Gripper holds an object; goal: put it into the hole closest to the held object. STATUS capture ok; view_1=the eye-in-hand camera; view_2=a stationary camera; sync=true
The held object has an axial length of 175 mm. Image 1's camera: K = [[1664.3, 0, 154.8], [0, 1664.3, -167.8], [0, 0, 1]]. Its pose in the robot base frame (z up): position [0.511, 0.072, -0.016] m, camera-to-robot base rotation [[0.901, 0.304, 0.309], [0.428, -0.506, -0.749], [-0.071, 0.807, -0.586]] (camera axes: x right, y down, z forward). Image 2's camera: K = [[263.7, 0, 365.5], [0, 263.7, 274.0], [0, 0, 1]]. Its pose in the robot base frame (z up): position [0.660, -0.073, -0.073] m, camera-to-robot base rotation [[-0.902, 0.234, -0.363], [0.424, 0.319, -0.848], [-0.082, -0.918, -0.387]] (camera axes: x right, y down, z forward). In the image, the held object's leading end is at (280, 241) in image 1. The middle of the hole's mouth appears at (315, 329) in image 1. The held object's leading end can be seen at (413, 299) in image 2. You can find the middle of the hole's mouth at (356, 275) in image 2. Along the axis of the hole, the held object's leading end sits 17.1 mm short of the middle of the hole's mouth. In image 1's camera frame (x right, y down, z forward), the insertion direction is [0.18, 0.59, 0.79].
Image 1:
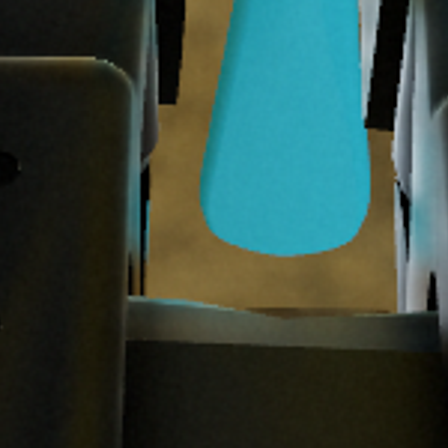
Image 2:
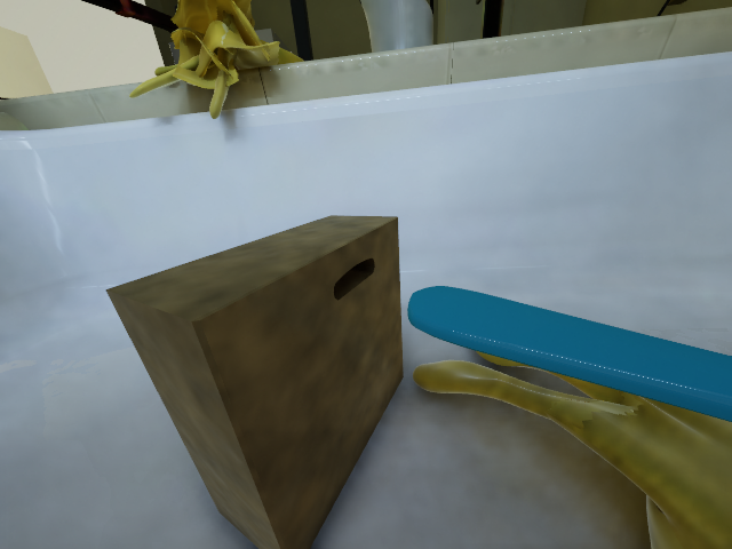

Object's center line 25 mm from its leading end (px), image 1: (284, 168)
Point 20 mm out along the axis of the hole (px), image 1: (300, 280)
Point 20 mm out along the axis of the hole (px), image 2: (418, 284)
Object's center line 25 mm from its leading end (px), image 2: (504, 322)
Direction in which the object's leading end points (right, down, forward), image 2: [-0.79, -0.17, 0.58]
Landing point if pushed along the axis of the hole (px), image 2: (363, 290)
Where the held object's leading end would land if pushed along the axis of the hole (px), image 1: (294, 285)
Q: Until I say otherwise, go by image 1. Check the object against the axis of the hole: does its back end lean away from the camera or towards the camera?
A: Towards
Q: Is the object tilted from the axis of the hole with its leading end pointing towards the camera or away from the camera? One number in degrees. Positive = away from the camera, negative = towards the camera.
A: 2
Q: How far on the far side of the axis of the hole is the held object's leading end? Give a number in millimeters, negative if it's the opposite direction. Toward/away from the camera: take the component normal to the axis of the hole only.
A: 7.7
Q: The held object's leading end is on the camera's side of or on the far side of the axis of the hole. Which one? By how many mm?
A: 7.7 mm to the far side
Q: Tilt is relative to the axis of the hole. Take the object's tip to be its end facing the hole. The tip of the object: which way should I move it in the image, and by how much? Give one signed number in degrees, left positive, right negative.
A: -8°
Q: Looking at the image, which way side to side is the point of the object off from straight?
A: Left
